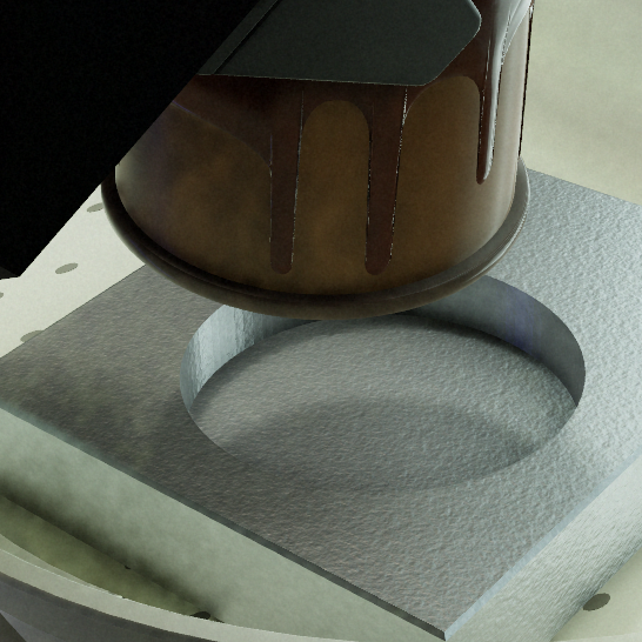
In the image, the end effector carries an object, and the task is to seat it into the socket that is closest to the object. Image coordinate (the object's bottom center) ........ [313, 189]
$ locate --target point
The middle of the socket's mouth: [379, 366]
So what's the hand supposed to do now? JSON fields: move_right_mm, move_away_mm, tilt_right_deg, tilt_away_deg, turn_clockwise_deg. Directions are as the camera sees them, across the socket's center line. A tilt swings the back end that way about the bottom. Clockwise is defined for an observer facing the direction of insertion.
{"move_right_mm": 9.5, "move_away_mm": 3.4, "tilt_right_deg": -5, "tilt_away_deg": 5, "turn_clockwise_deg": 0}
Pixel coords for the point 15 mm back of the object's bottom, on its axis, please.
[318, 102]
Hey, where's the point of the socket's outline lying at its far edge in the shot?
[375, 258]
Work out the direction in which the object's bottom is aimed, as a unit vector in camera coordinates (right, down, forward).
[0.00, 0.74, 0.67]
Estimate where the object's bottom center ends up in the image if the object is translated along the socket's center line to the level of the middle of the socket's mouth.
[319, 380]
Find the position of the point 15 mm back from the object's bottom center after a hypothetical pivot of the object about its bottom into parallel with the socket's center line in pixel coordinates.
[309, 97]
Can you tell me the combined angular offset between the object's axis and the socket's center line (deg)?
7.1°
